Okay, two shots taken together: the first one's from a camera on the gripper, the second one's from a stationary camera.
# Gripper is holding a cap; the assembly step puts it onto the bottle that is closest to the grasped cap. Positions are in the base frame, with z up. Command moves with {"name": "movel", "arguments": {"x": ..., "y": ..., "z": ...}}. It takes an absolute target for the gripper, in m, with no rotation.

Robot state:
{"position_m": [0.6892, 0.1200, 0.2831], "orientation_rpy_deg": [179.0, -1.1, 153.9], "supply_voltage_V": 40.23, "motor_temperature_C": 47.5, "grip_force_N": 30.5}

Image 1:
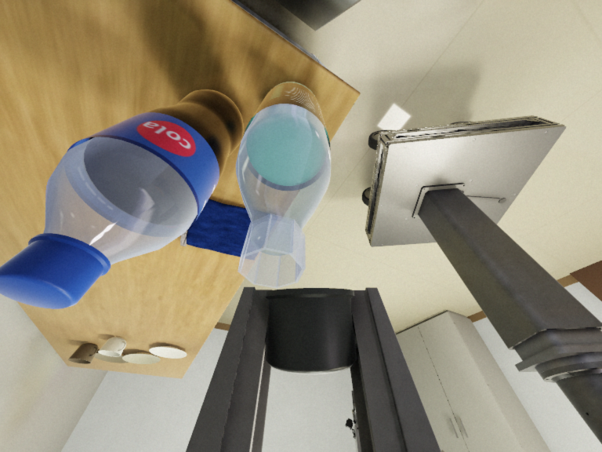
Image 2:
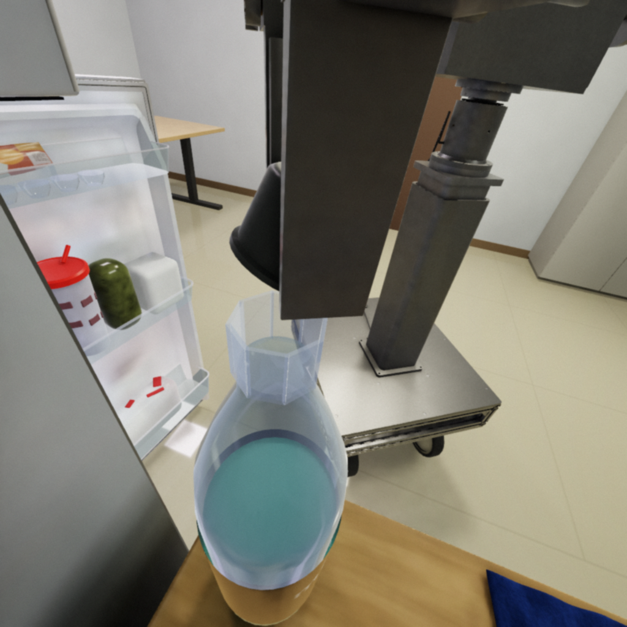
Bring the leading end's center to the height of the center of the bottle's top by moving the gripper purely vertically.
{"name": "movel", "arguments": {"x": 0.6892, "y": 0.1200, "z": 0.2736}}

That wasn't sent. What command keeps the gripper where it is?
{"name": "movel", "arguments": {"x": 0.6892, "y": 0.1200, "z": 0.2831}}

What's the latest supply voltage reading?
40.23 V
